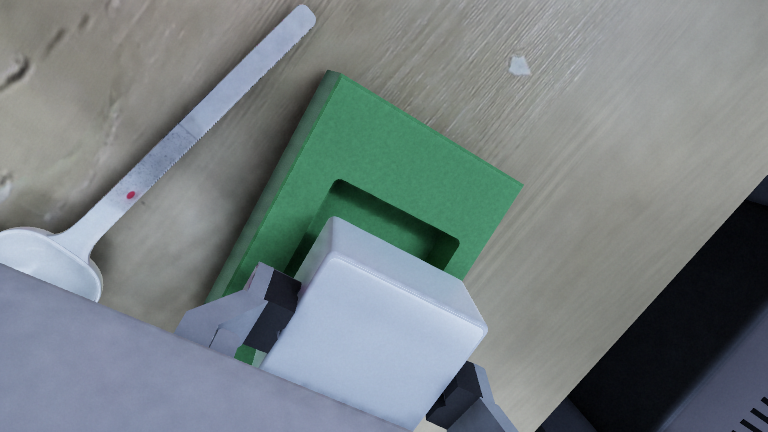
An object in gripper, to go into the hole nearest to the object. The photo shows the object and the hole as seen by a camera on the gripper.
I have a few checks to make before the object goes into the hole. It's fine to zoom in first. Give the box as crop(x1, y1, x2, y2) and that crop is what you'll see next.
crop(130, 2, 560, 432)
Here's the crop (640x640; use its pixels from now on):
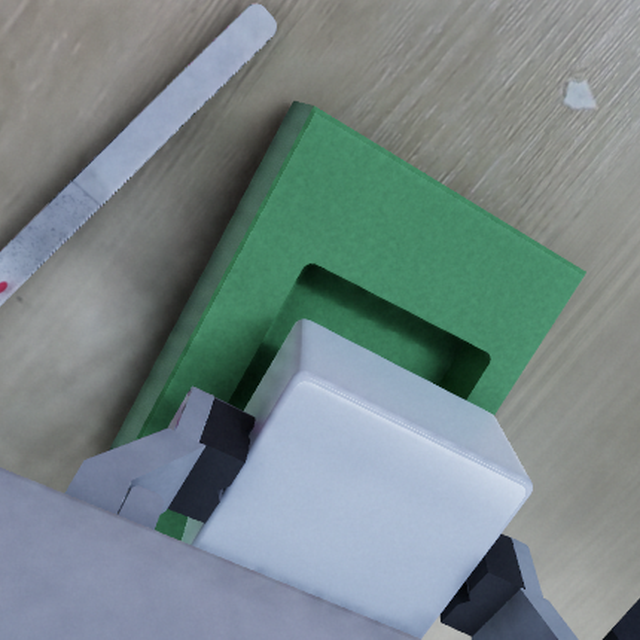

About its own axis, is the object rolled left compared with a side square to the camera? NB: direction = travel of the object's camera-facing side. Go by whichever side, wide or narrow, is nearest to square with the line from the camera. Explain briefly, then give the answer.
Across its leading end, its midline runs from x=242, y=411 to x=439, y=502
Square to the camera, that would run from x=231, y=471 to x=456, y=446
So it's rolled about 35° right
Answer: No

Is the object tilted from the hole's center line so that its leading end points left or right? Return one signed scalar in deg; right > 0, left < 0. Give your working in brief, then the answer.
Leading end at x=345, y=458
20 mm back along its center line: x=350, y=508
If it were straight, that would be at x=361, y=506
The difference has a component of 12.0 px left
At about 4.64 px/mm, that's 12.0 / 4.64 = 2.6 mm
Its rear end leans asin(2.6 / 20) = 7° that way, so its leading end points right
Answer: 7

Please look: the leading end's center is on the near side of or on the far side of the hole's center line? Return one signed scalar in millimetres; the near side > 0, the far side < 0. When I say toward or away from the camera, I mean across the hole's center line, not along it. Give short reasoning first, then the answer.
Leading end at x=345, y=458, hole at x=350, y=404
Gap along the axis ≈ 12.4 mm
Pushed straight in, it lands at x=336, y=434
Its miss has a component of 22.7 px to the far side
Scale that way ≈ 3.36 px/mm
Offset = 22.7 / 3.36 = 6.8 mm
Answer: -6.8

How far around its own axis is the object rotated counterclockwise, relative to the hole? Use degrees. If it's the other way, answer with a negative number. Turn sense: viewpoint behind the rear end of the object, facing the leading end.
0

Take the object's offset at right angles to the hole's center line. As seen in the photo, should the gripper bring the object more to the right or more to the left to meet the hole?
It should bring it more to the right.

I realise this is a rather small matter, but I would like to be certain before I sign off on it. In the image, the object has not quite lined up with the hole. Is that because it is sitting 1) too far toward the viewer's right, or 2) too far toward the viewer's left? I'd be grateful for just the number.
2
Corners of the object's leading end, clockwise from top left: x=299, y=314, x=499, y=417, x=383, y=580, x=190, y=500
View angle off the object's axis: 32°
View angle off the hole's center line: 29°
